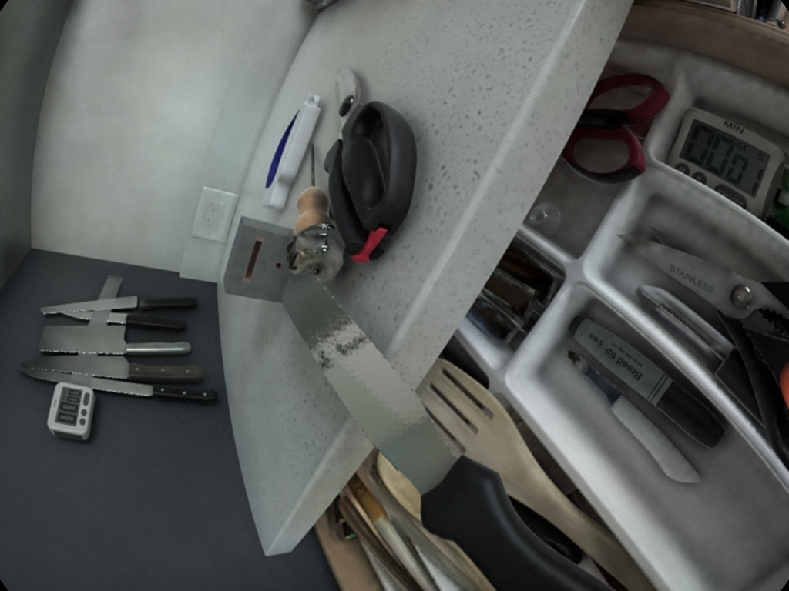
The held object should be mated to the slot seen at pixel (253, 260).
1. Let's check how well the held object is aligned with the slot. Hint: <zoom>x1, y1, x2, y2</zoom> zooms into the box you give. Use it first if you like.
<zoom>170, 150, 430, 410</zoom>
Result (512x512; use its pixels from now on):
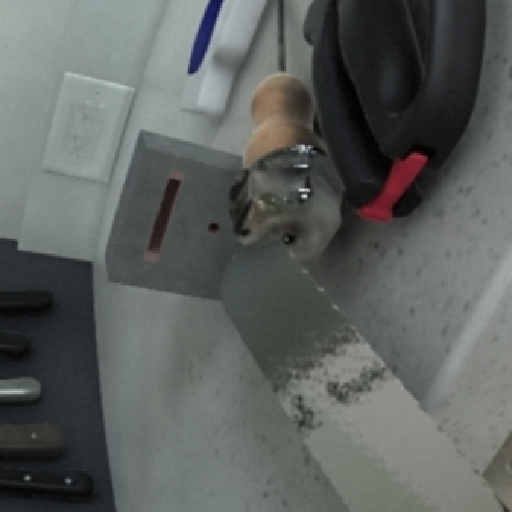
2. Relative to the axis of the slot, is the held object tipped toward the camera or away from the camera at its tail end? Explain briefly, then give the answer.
If it were straight, the held object would be seen about 29° from end-on
It's seen about 37° from end-on
Its tail end leans 37 - 29 = 8° away from the camera, so its leading end points toward the camera
Answer: Away
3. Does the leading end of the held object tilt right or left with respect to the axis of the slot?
Left
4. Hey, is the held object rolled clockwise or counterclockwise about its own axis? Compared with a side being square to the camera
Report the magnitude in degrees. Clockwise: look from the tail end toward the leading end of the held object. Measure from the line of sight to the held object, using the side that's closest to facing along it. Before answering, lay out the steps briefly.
Across its leading end, its midline runs from [223, 271] to [251, 233]
Square to the camera, that would run from [217, 266] to [256, 239]
So it's rolled about 23° counterclockwise
Answer: Counterclockwise, 23°
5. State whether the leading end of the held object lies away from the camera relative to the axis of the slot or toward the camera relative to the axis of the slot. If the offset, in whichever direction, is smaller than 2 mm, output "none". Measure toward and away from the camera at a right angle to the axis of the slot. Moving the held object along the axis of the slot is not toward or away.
Toward
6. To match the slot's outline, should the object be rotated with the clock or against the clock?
against
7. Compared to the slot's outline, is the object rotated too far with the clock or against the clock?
with
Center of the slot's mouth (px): [163, 216]
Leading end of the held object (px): [237, 252]
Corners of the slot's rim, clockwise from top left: [169, 177], [181, 180], [158, 254], [146, 251]
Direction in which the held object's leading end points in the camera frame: [-0.56, -0.53, 0.63]
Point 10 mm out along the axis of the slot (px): [166, 226]
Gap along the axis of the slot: 59.5 mm
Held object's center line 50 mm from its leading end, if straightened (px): [283, 334]
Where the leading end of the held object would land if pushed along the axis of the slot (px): [203, 189]
